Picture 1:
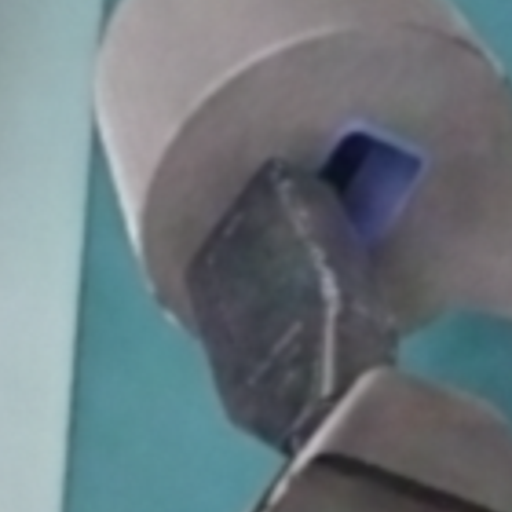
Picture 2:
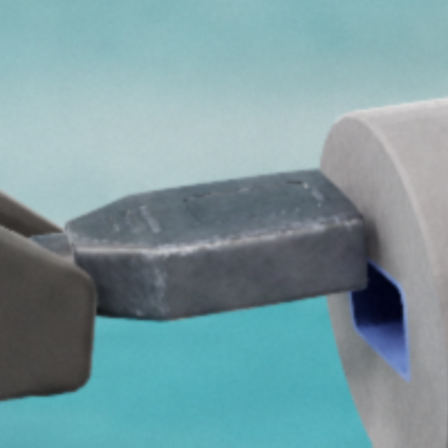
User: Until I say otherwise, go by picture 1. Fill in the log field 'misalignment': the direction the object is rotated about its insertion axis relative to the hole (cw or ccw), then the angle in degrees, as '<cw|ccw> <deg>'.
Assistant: cw 7
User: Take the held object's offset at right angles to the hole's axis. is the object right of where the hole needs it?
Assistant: no
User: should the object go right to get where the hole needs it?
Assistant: yes
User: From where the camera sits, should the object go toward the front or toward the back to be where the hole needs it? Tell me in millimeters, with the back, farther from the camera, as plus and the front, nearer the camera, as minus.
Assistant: +4.4 mm
